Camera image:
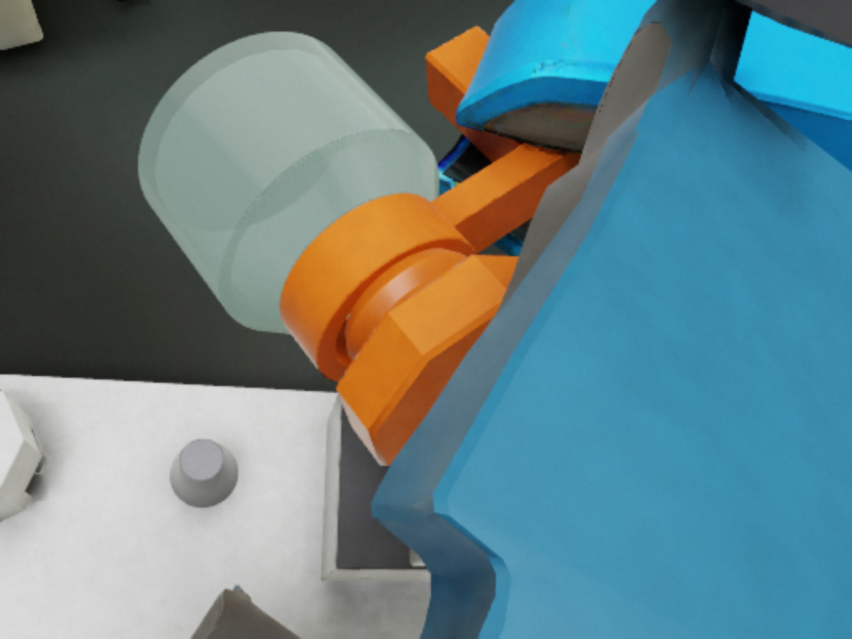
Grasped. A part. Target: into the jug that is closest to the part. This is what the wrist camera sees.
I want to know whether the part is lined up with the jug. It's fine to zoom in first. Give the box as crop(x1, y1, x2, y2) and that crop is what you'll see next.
crop(290, 190, 550, 450)
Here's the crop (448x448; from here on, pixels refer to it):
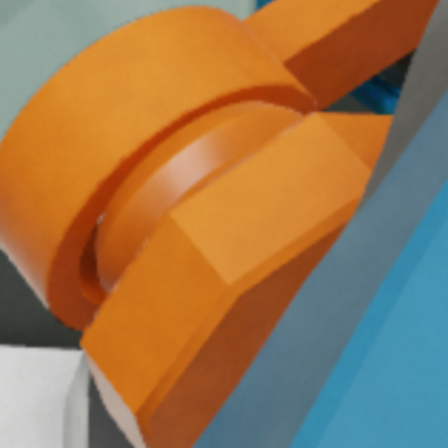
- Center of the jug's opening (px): (190, 213)
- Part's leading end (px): (194, 191)
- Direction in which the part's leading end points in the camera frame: [-0.59, -0.69, 0.43]
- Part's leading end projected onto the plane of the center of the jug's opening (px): (191, 188)

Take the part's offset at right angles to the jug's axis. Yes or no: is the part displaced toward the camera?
Yes
